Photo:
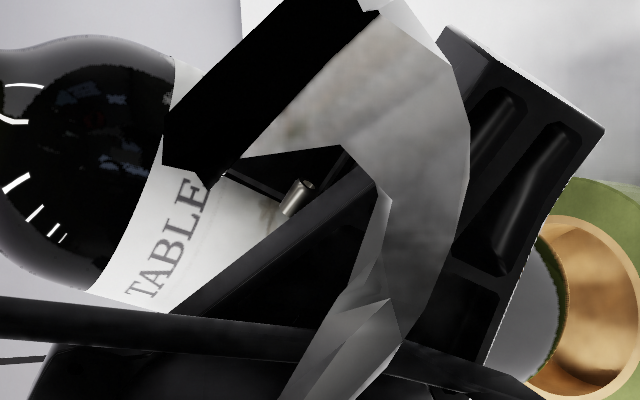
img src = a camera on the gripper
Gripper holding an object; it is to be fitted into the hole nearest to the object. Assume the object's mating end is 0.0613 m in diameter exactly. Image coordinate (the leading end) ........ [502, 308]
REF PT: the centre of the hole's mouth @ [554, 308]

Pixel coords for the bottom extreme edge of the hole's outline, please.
[566, 396]
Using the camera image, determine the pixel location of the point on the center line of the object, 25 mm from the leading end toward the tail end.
[450, 289]
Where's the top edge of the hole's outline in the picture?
[542, 224]
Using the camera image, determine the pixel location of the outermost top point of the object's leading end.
[508, 233]
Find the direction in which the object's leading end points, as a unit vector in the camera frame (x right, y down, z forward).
[0.83, 0.33, 0.45]
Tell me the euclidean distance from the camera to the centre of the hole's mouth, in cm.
24.6 cm
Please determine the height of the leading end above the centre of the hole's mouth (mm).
25.5
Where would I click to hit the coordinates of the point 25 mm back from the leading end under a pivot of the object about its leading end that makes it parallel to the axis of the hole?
[452, 312]
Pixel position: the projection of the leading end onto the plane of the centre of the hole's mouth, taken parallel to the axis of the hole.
[547, 305]
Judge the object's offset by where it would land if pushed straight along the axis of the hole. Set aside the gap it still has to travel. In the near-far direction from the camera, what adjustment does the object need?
Move it nearer the camera.
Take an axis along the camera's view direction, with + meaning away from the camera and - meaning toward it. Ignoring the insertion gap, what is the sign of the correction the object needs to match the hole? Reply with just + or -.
-
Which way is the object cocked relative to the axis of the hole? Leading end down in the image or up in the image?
down
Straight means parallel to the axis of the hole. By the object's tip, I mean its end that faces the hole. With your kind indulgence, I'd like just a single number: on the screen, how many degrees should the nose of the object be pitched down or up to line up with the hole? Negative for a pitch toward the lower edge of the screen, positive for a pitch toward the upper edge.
+17°
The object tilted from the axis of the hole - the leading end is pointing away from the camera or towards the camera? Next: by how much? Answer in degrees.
2° towards
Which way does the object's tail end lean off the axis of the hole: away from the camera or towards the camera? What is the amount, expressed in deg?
2° away
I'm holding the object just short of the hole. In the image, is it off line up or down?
up
